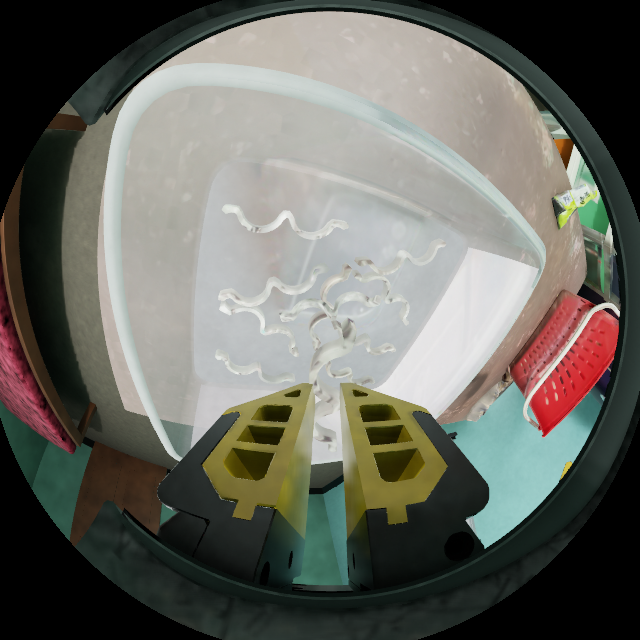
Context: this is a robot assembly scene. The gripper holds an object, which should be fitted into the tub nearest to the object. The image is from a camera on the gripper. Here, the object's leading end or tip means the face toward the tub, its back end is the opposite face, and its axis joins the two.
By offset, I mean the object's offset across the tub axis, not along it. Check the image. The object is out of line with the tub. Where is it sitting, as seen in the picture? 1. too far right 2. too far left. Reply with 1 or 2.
2
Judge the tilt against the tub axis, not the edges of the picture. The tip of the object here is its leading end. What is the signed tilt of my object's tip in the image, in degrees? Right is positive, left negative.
10°
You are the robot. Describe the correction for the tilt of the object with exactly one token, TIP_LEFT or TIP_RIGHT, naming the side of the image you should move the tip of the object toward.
TIP_LEFT
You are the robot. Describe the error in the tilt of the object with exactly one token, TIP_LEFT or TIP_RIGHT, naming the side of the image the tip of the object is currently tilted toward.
TIP_RIGHT
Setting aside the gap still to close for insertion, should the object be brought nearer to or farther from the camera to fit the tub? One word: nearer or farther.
farther
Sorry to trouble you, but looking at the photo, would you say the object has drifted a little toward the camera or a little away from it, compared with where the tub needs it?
toward
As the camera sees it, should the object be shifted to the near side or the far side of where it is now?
the far side
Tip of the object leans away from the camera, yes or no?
Yes
